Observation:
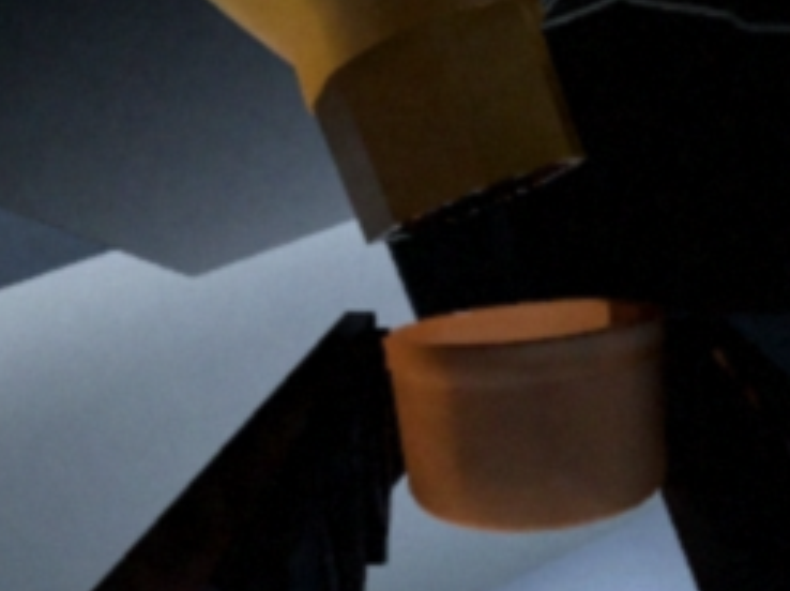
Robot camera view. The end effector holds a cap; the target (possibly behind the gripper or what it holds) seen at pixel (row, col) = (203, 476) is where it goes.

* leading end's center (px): (519, 320)
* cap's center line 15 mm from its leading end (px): (532, 447)
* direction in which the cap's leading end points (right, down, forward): [-0.11, -0.98, -0.19]

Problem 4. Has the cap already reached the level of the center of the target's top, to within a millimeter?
no
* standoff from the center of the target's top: 0.0138 m
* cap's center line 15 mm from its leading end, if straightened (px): (564, 441)
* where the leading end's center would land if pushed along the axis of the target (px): (476, 203)

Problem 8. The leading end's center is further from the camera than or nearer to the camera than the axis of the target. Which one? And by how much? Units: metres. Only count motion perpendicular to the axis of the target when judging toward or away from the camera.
Hard to tell from this view: probably between 0.0110 m nearer and 0.0100 m further. I'd look again from closer, or from another side.

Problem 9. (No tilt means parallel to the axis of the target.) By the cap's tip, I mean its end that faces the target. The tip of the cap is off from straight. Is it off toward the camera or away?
toward
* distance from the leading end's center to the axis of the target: 0.0002 m
